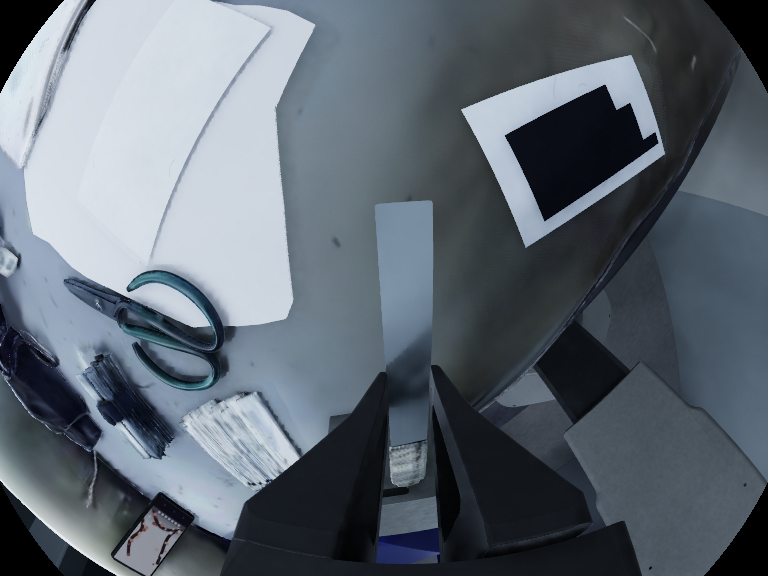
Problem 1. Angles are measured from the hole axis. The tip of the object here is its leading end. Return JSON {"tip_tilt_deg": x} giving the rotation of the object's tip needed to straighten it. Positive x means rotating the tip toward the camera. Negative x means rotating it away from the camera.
{"tip_tilt_deg": 3.3}

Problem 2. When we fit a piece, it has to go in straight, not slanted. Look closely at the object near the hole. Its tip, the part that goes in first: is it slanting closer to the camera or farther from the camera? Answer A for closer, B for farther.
B

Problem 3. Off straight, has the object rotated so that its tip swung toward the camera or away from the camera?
Away from the camera

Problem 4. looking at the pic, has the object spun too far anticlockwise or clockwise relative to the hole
anticlockwise

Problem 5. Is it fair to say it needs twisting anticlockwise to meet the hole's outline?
No

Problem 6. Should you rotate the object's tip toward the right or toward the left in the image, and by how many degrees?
Toward the right, 8.5°

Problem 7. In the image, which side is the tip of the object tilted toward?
Left

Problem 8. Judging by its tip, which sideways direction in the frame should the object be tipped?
Right

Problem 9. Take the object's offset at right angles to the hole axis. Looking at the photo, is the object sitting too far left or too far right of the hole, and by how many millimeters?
Too far right, 12 mm

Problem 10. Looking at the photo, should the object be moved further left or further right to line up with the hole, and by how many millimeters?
Further left, 12 mm

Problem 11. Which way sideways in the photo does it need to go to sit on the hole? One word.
left

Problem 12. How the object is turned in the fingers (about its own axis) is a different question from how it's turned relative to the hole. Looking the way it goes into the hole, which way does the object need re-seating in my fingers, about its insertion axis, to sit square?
Clockwise

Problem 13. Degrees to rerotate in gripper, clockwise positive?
+14.1°

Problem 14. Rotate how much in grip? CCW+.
-14.1°
